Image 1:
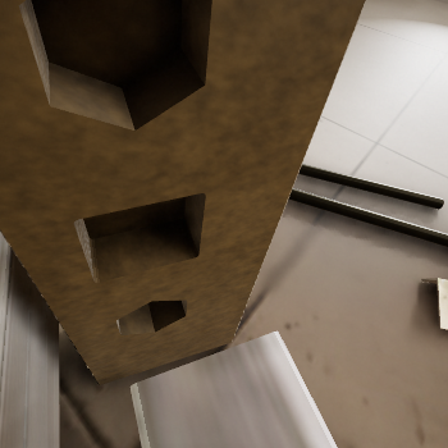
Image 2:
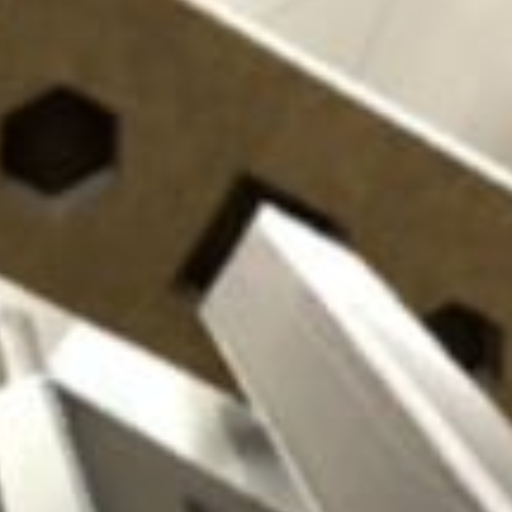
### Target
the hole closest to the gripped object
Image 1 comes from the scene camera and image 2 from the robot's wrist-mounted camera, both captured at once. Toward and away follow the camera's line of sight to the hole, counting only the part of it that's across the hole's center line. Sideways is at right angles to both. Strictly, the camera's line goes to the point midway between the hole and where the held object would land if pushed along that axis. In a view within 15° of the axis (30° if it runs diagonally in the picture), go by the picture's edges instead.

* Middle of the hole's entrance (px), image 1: [146, 241]
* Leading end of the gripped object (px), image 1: [202, 376]
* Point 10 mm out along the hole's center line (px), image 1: [155, 279]
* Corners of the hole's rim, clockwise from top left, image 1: [72, 220], [206, 192], [198, 256], [95, 283]
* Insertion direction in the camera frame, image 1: [-0.29, -0.69, 0.67]
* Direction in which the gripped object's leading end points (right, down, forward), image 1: [-0.32, -0.68, 0.66]
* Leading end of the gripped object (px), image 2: [280, 285]
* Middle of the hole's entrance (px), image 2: [261, 260]
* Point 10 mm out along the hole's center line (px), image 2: [270, 275]
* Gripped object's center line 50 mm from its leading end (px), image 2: [345, 373]
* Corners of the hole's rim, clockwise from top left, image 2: [241, 168], [353, 230], [281, 350], [167, 290]
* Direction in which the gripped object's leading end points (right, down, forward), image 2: [-0.27, -0.09, 0.96]
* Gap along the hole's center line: 31.8 mm
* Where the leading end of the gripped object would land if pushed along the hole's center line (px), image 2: [250, 235]
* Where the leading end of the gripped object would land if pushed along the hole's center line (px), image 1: [158, 227]

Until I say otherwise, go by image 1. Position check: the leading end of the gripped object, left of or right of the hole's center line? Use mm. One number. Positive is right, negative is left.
3.8

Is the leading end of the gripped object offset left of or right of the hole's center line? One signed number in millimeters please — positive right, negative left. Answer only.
3.8

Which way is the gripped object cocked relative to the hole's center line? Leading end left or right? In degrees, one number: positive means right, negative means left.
-2

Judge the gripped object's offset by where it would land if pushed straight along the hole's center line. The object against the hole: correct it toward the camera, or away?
away

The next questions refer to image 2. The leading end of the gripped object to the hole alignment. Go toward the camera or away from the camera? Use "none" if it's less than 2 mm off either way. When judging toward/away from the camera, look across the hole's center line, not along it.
Away

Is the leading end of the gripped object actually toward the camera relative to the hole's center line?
Yes
